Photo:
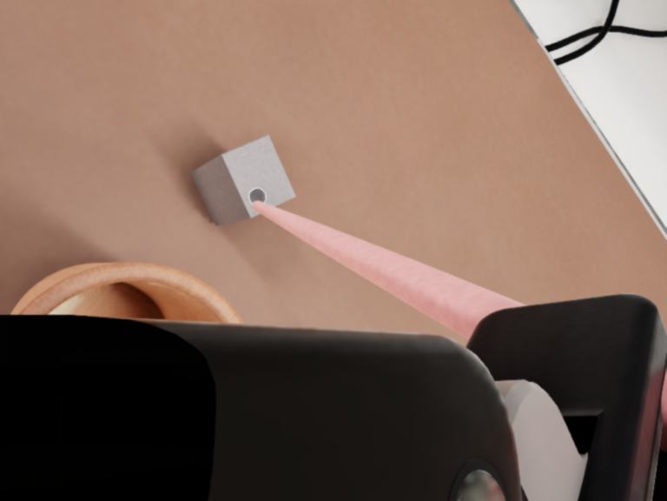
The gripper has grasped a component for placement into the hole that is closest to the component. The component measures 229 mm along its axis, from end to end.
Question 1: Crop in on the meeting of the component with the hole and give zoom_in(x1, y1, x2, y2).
zoom_in(210, 160, 310, 260)
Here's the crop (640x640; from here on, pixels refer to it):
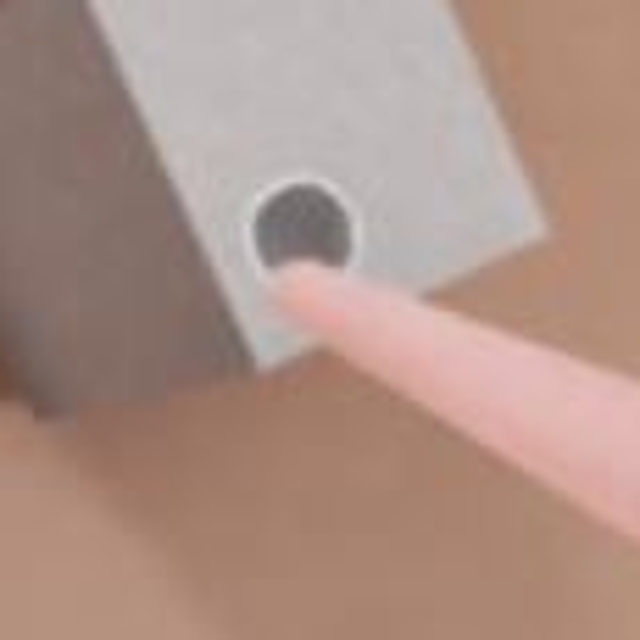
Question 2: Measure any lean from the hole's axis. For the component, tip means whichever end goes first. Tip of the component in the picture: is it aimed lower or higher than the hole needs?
higher
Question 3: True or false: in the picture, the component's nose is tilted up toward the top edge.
True
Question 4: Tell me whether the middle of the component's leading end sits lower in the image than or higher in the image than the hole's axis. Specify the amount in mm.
3 mm lower
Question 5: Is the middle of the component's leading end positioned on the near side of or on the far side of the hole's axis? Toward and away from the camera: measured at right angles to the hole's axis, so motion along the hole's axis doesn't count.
near side
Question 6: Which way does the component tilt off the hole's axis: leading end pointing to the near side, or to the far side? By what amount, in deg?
9° to the far side
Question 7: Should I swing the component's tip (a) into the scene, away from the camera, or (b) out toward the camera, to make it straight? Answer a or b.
b
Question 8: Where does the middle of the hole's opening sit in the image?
(303, 236)
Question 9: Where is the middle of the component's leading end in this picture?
(293, 287)
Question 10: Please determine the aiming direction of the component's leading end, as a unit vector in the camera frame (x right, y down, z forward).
[-0.32, -0.17, 0.93]
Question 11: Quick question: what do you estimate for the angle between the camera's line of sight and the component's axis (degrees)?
13
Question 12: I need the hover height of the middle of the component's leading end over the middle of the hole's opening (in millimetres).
17
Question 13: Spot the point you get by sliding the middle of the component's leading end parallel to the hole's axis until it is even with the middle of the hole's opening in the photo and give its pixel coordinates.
(213, 309)
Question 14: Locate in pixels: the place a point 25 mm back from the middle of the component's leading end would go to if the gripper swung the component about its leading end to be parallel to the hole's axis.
(428, 250)
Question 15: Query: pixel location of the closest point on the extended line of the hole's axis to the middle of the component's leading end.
(388, 210)
